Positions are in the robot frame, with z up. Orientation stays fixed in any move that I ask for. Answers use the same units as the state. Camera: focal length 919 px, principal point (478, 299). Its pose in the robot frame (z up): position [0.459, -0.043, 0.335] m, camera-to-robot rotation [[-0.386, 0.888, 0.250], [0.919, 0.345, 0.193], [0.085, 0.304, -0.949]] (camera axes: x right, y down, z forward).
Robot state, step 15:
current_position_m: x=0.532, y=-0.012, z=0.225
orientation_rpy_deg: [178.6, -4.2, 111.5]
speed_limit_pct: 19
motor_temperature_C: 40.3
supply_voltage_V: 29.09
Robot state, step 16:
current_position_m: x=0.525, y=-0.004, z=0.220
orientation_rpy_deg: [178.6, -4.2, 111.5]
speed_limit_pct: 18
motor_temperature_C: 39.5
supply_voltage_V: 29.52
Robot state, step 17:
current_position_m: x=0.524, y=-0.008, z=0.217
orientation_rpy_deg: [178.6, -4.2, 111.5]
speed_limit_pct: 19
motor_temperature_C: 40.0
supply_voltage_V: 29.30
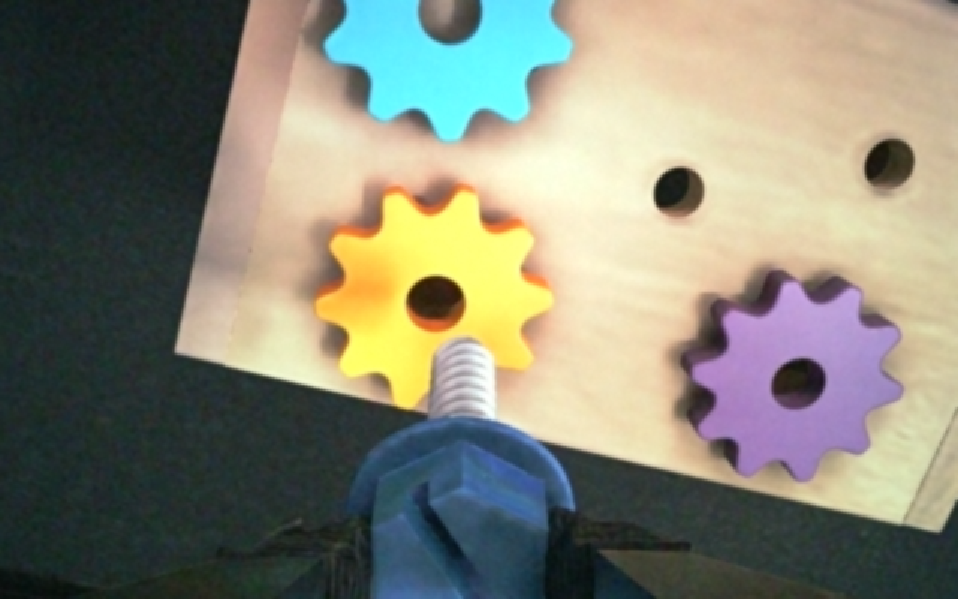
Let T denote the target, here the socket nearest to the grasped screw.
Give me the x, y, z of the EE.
x=0.524, y=-0.008, z=0.217
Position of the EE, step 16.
x=0.525, y=-0.004, z=0.220
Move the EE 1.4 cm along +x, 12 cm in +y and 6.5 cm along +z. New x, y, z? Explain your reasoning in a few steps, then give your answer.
Now at x=0.524, y=-0.008, z=0.217
Move by x=0.014, y=0.120, z=0.065
x: 0.524 + 0.014 = 0.538
y: -0.008 + 0.120 = 0.112
z: 0.217 + 0.065 = 0.282
Answer: x=0.538, y=0.112, z=0.282
